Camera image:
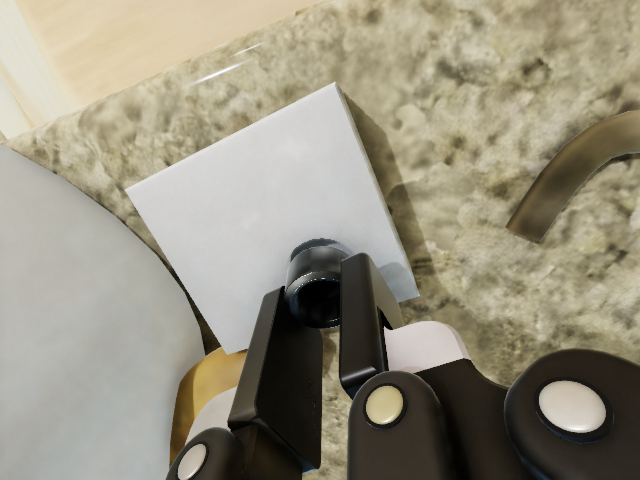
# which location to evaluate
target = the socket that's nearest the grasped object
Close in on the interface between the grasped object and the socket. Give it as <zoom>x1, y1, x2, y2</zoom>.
<zoom>270, 150, 460, 340</zoom>
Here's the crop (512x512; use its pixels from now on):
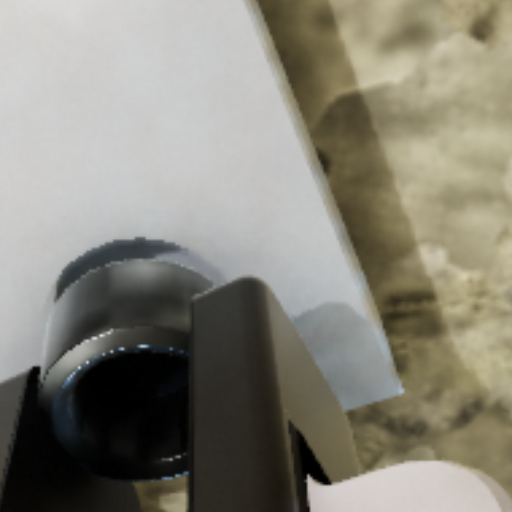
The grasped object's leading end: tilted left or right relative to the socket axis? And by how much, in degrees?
10° left
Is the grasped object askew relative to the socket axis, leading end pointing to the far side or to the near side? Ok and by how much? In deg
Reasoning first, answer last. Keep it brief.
Leading end at (141, 335)
10 mm back along its center line: (141, 400)
If it were straight, that would be at (128, 382)
The difference has a component of 15.2 px to the far side
At about 9.18 px/mm, that's 15.2 / 9.18 = 1.7 mm
Its back end leans asin(1.7 / 10) = 10° that way, so its leading end points to the near side
Answer: 10° to the near side
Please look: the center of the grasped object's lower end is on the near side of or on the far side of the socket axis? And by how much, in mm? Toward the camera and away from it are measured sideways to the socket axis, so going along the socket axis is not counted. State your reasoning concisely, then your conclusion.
Leading end at (141, 335), socket at (142, 333)
Gap along the axis ≈ 9.1 mm
Pushed straight in, it lands at (151, 300)
Its miss has a component of 34.2 px to the near side
Scale that way ≈ 7.79 px/mm
Offset = 34.2 / 7.79 = 4.4 mm
Answer: 4.4 mm to the near side
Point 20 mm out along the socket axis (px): (116, 426)
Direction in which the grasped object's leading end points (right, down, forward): [0.01, -0.53, 0.85]
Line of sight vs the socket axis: 27°
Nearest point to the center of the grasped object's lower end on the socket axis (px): (132, 370)
